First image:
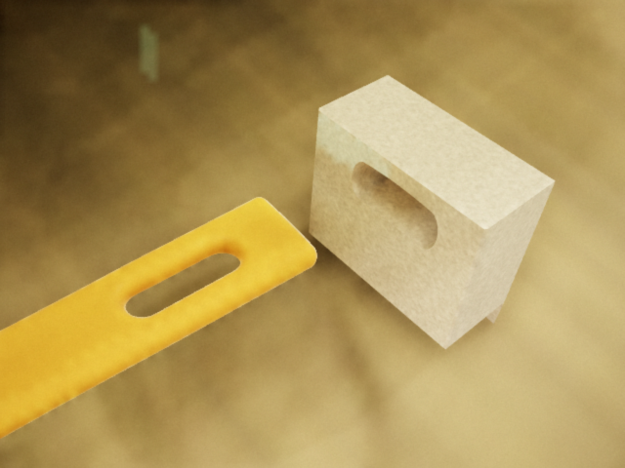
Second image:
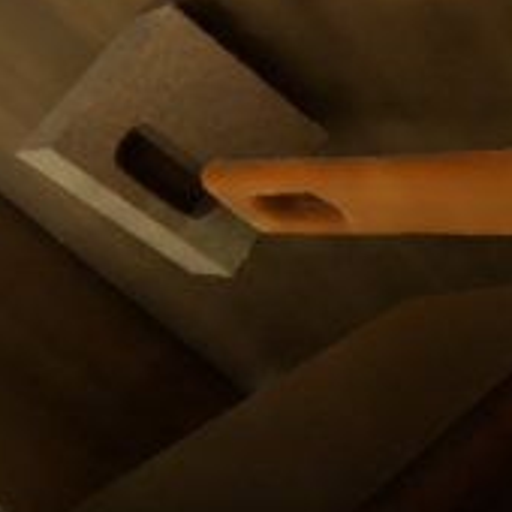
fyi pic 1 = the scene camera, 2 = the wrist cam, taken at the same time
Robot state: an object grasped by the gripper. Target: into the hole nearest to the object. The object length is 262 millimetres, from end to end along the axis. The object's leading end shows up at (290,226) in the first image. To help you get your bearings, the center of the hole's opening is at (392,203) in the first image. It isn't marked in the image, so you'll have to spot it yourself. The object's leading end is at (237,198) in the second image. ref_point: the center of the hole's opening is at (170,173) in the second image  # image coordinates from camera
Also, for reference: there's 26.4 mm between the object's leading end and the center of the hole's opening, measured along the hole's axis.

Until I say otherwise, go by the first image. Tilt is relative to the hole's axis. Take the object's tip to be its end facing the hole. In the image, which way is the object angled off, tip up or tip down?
Tip down

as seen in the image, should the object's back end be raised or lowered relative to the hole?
it should be lowered.

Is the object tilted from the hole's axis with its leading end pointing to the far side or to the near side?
Near side

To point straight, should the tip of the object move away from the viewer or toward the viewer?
away

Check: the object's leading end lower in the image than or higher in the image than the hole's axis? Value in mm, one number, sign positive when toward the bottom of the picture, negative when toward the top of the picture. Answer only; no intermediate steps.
-7.7

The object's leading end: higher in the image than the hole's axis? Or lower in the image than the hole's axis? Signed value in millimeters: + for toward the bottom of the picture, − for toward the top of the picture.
-7.7

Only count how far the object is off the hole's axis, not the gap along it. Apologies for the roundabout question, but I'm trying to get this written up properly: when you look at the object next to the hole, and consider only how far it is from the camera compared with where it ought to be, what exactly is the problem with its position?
It's too far from the camera

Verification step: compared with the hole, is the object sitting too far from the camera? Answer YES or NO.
YES

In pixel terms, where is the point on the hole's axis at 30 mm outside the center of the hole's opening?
(299,261)

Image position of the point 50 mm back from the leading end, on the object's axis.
(82,334)

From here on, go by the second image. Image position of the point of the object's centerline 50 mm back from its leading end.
(370,199)

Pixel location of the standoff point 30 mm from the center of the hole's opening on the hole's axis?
(226,168)

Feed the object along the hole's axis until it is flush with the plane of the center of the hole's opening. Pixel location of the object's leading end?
(187,199)

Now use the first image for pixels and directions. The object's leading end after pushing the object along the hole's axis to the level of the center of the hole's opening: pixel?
(372,179)

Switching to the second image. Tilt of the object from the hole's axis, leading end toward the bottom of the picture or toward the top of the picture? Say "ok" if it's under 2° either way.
ok
